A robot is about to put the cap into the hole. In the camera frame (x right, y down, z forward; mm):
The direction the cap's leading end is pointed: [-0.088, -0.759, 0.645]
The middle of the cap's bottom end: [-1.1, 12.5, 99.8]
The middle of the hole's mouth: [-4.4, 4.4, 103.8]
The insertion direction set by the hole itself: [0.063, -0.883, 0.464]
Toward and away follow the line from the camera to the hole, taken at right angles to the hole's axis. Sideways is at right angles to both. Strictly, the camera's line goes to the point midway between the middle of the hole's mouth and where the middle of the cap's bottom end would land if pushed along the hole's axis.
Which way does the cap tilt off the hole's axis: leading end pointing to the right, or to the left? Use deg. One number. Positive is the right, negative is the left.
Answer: -8
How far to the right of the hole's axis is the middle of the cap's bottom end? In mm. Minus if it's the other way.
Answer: 4
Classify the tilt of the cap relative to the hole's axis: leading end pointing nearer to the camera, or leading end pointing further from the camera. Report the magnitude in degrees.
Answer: 13° further
